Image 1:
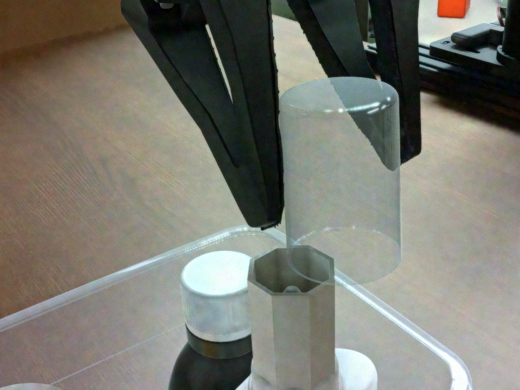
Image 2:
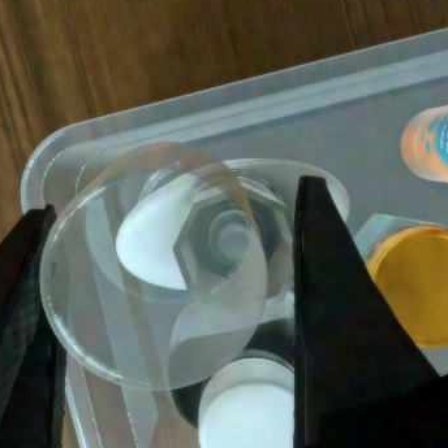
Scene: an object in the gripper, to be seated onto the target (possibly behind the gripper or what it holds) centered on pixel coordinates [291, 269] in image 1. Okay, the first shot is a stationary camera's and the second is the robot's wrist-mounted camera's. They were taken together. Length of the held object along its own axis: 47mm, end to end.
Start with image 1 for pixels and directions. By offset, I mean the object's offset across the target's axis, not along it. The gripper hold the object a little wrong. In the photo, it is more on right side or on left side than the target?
Right side
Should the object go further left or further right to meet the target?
left
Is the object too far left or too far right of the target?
right
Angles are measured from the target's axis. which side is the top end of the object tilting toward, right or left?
left
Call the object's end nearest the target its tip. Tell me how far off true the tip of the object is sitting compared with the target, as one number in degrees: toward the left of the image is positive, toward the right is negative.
-2°
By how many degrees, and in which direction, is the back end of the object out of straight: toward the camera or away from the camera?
3°, away from the camera
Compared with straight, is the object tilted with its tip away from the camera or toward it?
It's tilted with its tip toward the camera.
